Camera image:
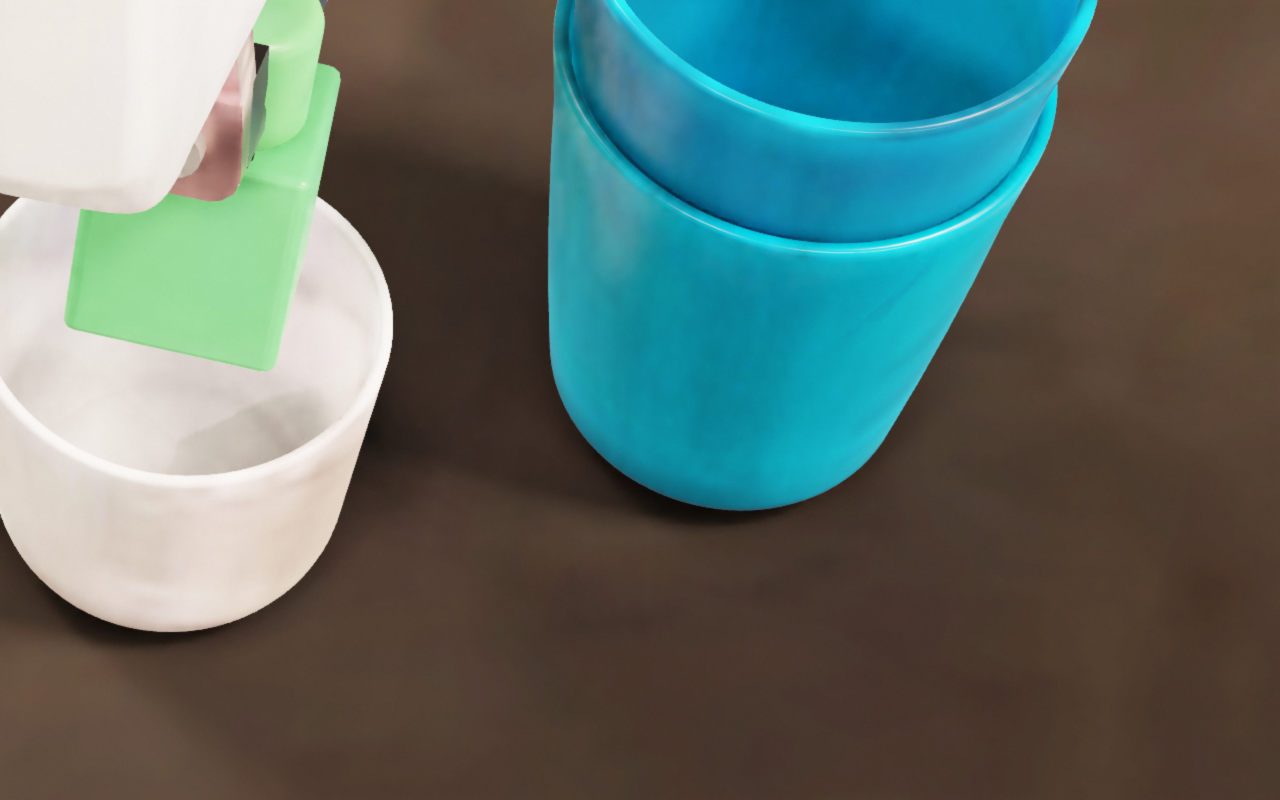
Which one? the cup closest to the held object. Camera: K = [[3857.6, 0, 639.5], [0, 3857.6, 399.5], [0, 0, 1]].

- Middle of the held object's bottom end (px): (185, 291)
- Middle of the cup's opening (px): (182, 310)
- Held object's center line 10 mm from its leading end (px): (195, 237)
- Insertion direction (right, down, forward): [-0.14, 0.58, 0.80]
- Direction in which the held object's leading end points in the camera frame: [-0.21, 0.76, 0.61]
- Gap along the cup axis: 5.2 mm
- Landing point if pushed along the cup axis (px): (184, 311)
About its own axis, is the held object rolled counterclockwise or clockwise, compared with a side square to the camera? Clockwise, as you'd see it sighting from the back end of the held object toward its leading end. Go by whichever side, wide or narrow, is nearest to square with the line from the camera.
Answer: Clockwise
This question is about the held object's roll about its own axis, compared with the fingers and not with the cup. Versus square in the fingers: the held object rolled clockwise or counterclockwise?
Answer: Counterclockwise
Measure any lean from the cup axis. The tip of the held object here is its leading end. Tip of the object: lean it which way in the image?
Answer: Right
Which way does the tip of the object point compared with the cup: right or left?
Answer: Left
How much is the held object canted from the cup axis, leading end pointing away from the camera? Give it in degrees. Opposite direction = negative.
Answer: -15.1
